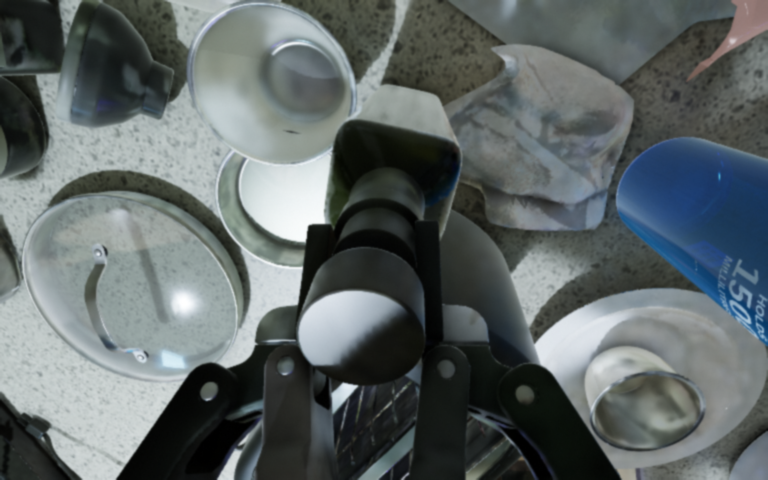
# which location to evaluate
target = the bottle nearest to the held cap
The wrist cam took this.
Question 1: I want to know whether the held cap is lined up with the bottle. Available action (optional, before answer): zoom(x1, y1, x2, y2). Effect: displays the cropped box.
zoom(280, 160, 490, 370)
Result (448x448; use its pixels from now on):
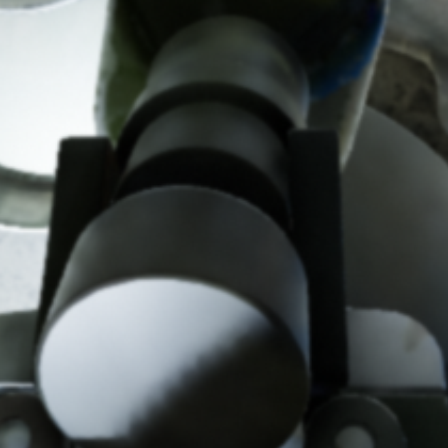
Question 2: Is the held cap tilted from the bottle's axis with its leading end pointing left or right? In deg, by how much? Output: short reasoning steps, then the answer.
Leading end at (188, 283)
10 mm back along its center line: (179, 334)
If it were straight, that would be at (178, 328)
The difference has a component of 2.1 px right
At about 8.52 px/mm, that's 2.1 / 8.52 = 0.2 mm
Its back end leans asin(0.2 / 10) = 1° that way, so its leading end points left
Answer: 1° left
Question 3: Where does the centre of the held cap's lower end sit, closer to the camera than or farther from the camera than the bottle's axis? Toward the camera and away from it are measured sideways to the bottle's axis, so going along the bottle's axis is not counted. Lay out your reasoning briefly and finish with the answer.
Leading end at (188, 283), bottle at (199, 233)
Gap along the axis ≈ 7.2 mm
Pushed straight on, it lands at (194, 255)
Its miss has a component of 22.5 px farther from the camera
Scale that way ≈ 6.49 px/mm
Offset = 22.5 / 6.49 = 3.5 mm
Answer: farther
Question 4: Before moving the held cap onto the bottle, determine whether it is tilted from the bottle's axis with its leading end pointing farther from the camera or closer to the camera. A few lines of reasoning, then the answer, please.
If it were straight, the held cap would be seen about 32° from end-on
It's seen about 37° from end-on
Its back end leans 37 - 32 = 5° farther from the camera, so its leading end points closer to the camera
Answer: closer
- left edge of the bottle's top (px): (107, 213)
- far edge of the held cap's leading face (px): (169, 370)
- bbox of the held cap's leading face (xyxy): [72, 182, 305, 372]
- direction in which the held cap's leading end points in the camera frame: [0.07, -0.49, 0.87]
